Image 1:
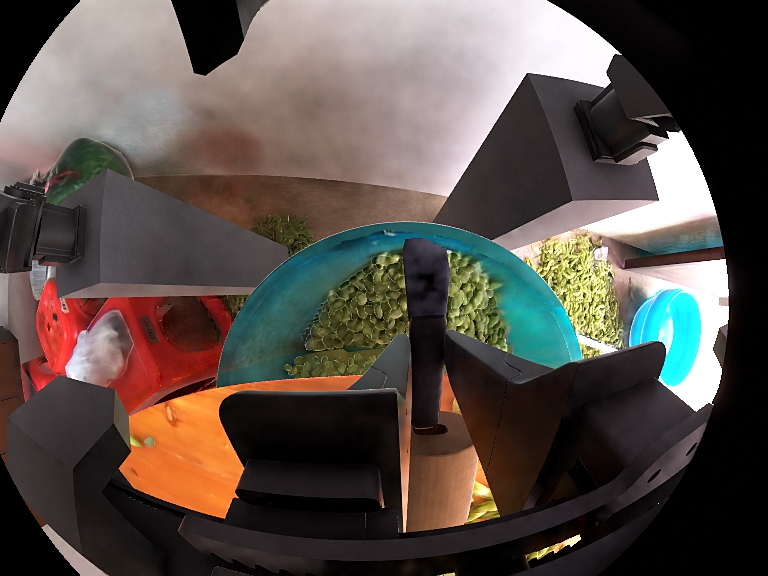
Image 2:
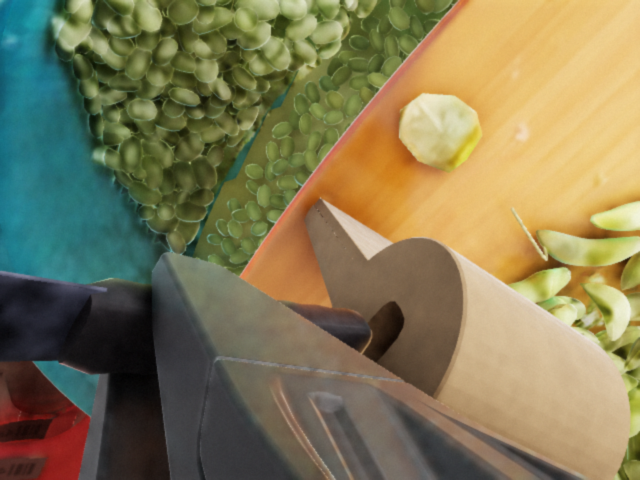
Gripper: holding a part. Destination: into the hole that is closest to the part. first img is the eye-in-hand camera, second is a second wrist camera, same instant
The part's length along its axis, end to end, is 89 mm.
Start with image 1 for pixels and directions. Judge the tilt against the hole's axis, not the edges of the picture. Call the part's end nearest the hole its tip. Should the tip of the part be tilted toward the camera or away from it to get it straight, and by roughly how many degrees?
Toward the camera, 24°

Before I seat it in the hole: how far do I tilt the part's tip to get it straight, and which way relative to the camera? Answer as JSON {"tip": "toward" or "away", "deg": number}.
{"tip": "toward", "deg": 24}

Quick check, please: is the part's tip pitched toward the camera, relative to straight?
No

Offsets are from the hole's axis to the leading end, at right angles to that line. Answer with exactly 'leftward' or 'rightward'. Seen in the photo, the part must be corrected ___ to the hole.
rightward

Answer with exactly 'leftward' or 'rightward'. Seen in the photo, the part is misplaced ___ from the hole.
leftward

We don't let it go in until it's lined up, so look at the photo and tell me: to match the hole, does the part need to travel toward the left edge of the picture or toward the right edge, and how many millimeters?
Toward the right edge, 3.2 mm
